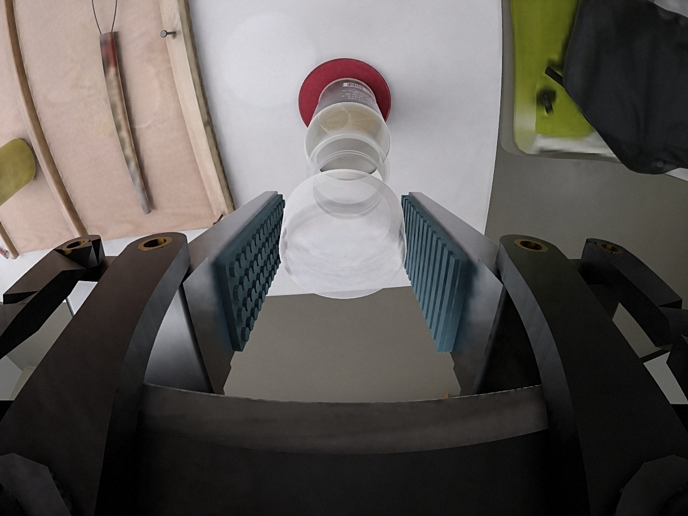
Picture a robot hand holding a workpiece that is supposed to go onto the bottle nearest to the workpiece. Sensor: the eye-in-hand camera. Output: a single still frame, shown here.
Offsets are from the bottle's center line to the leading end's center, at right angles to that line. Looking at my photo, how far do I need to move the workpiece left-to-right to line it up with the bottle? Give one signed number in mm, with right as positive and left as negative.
+1.9 mm

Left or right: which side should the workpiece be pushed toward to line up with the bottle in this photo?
right

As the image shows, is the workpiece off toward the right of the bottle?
No

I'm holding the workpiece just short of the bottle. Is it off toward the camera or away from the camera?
It's off toward the camera.

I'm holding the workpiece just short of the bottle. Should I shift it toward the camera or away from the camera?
I should shift it away from the camera.

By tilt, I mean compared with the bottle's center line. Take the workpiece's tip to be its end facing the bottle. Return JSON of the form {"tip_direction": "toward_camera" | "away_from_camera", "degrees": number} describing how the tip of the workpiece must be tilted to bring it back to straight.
{"tip_direction": "away_from_camera", "degrees": 3}

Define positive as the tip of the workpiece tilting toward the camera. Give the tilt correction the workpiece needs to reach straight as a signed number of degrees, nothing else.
-3
